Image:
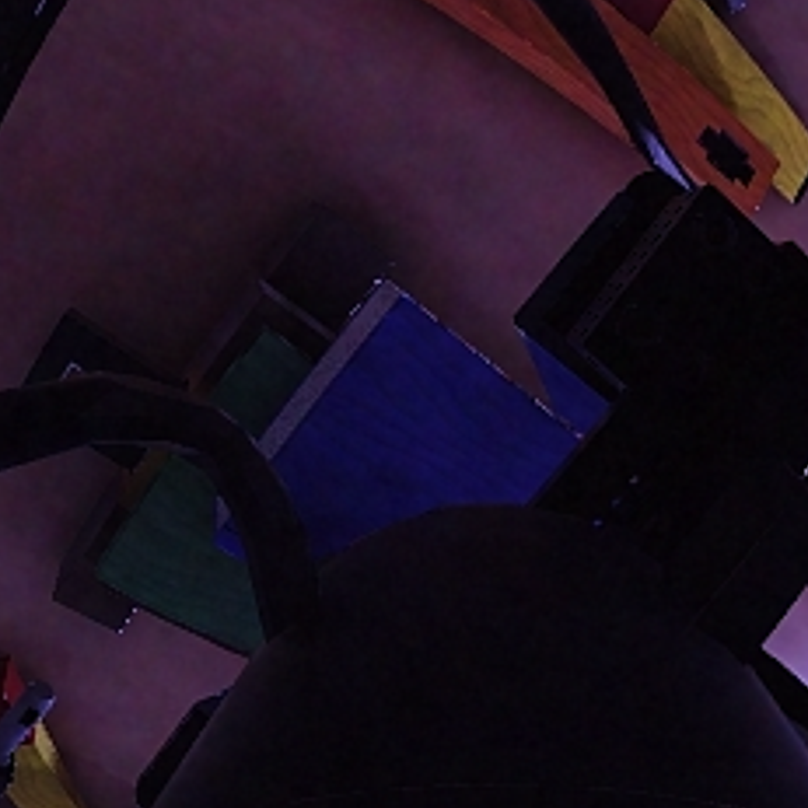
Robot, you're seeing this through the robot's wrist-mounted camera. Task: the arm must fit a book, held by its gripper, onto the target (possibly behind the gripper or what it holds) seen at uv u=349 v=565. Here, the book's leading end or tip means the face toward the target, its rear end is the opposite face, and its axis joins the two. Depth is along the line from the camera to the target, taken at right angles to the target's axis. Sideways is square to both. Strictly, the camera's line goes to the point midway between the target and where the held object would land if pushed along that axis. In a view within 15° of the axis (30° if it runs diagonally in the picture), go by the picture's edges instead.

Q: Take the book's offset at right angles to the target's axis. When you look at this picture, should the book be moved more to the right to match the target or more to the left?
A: left
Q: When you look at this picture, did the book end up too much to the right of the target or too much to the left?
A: right
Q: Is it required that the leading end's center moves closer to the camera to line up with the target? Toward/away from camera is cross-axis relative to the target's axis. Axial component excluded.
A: No
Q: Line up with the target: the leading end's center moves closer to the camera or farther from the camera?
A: Farther
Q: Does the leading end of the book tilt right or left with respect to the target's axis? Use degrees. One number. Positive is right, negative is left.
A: 2
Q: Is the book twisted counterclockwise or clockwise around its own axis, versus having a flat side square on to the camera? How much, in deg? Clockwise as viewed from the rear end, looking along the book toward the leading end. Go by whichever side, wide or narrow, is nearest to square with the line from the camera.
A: 21° counterclockwise
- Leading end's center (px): (462, 506)
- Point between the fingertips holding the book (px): (491, 532)
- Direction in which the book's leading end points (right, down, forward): [-0.32, -0.41, 0.86]
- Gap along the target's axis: 12 mm
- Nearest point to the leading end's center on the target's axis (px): (359, 591)
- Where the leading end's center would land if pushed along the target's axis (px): (446, 484)
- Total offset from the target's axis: 34 mm
